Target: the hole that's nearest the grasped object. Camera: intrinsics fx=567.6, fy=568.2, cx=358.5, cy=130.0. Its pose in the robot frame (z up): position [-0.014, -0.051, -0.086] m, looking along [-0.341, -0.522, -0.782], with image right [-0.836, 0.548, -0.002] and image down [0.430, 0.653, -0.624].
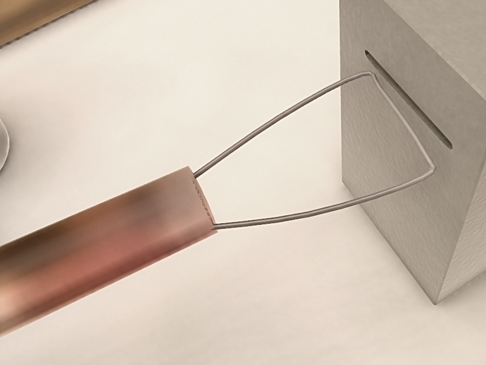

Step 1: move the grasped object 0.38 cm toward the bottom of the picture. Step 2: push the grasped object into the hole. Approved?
No. That move goes the wrong way. Swing the grasped object's back end 3° toward the bottom of the picture and 8° to the near side, pivoting on its leading end. Move the grasped object 0.38 cm toward the top of the picture. Then slide it straight in.
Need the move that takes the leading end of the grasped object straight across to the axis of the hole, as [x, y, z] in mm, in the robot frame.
[0.0, -3.4, 1.7]
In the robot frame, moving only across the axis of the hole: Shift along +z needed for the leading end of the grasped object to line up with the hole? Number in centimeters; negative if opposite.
0.17
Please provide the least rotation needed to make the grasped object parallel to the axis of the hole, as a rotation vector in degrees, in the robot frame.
[0, -5, 6]
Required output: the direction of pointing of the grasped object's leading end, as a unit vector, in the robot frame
[-0.99, 0.11, 0.09]
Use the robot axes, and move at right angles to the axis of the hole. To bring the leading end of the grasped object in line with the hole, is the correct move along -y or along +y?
-y
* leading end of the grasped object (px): (404, 115)
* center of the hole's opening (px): (405, 97)
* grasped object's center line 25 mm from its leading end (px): (313, 156)
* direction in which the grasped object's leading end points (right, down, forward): [0.89, -0.41, 0.21]
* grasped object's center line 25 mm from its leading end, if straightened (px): (318, 159)
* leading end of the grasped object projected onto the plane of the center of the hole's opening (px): (413, 110)
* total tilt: 8°
